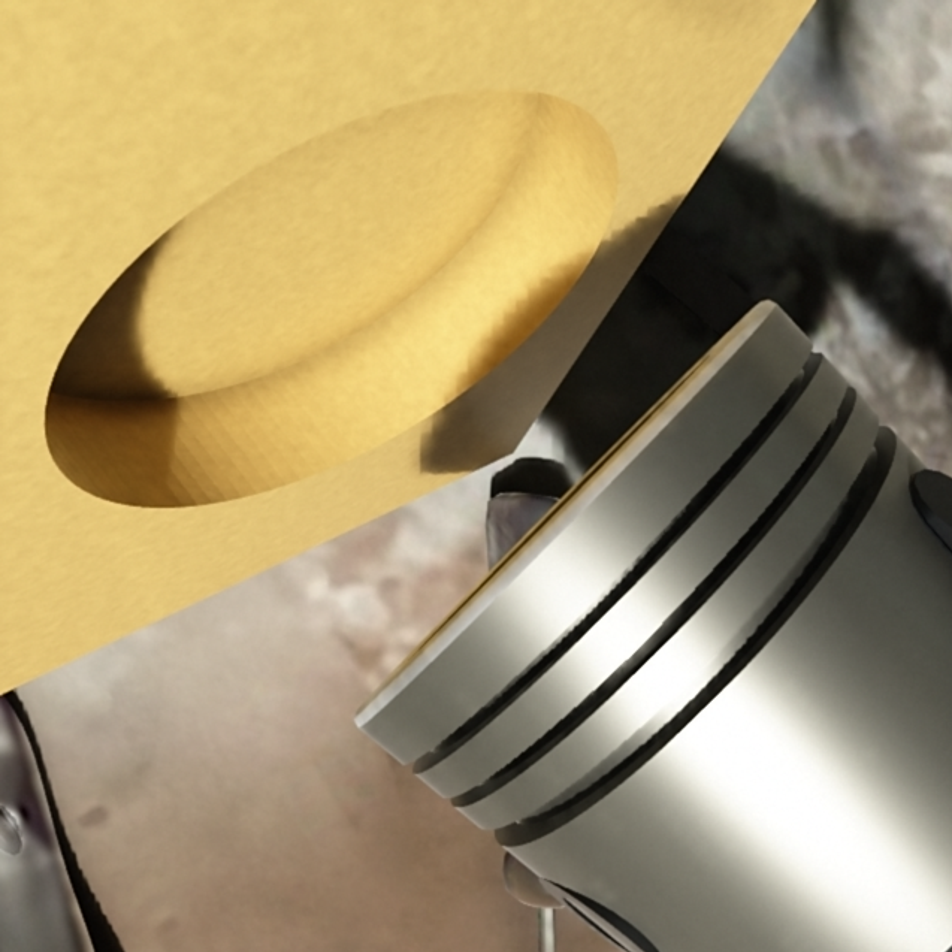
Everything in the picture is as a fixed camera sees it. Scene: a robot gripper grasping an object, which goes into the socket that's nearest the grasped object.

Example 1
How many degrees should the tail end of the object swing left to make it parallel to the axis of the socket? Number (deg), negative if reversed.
10
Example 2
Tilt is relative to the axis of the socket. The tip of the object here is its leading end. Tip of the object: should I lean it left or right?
Right.
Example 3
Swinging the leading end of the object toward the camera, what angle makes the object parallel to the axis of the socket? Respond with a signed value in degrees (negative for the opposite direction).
-11
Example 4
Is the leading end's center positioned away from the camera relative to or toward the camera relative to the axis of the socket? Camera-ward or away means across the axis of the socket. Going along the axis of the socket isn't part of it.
Away
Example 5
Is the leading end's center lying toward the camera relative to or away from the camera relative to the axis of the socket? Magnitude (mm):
1.6 mm away
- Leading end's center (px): (563, 500)
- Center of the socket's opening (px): (376, 327)
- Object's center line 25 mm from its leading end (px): (726, 654)
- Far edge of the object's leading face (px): (553, 506)
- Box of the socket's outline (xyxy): [45, 90, 618, 508]
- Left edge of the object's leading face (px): (356, 710)
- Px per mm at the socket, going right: 9.7
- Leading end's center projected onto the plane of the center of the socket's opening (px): (417, 308)
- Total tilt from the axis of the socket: 15°
